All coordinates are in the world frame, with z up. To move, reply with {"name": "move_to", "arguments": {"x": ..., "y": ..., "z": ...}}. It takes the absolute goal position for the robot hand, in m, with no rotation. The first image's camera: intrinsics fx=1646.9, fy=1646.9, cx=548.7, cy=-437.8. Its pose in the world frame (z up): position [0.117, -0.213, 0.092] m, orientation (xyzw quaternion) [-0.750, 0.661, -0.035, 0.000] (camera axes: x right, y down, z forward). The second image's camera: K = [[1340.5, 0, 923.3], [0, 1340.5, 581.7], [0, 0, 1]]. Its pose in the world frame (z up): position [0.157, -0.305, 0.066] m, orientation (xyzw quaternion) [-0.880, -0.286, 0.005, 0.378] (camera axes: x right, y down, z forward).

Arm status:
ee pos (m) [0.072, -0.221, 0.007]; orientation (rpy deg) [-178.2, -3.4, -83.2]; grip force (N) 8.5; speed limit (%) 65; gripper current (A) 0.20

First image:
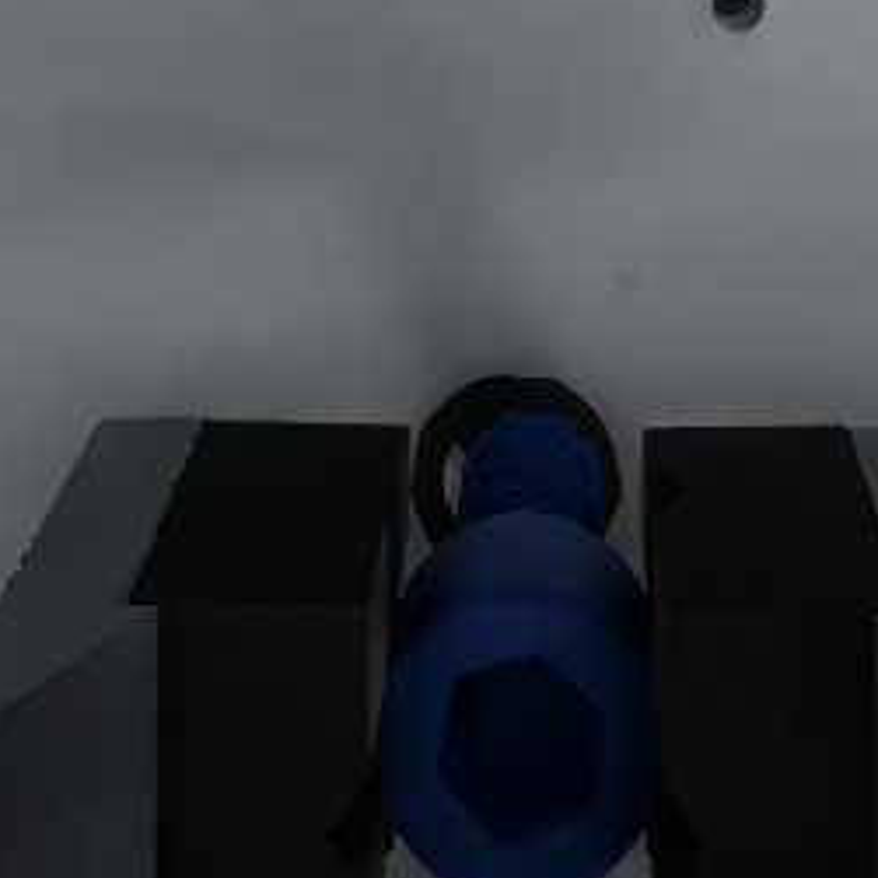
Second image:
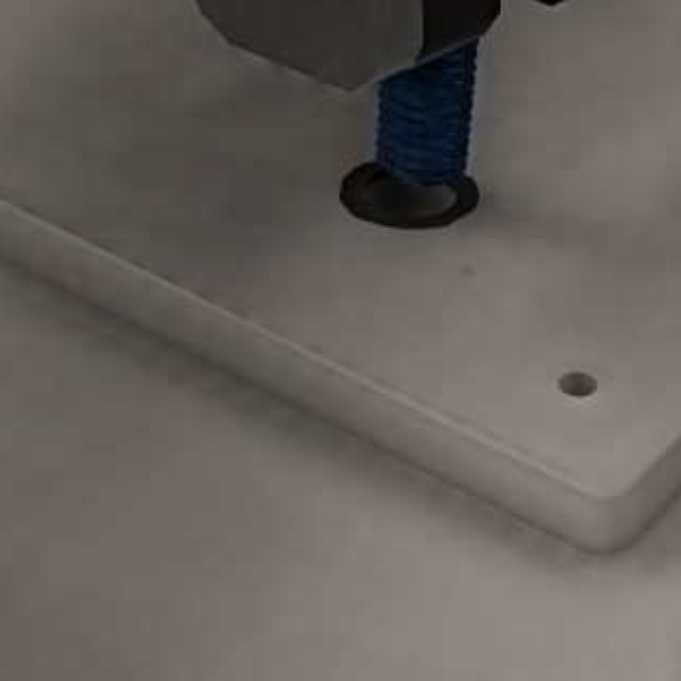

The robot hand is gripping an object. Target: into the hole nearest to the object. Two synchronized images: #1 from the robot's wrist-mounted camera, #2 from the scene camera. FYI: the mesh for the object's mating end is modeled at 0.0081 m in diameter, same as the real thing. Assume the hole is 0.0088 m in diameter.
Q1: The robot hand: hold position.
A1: {"name": "move_to", "arguments": {"x": 0.072, "y": -0.221, "z": 0.007}}
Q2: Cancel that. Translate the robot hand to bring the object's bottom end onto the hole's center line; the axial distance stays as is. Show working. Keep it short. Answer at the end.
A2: Now at [0.072, -0.221, 0.007]
Move by [-0.002, 0.001, 0.000]
x: 0.072 - 0.002 = 0.070
y: -0.221 + 0.001 = -0.220
z: 0.007 + 0.000 = 0.007
So: {"name": "move_to", "arguments": {"x": 0.070, "y": -0.220, "z": 0.007}}
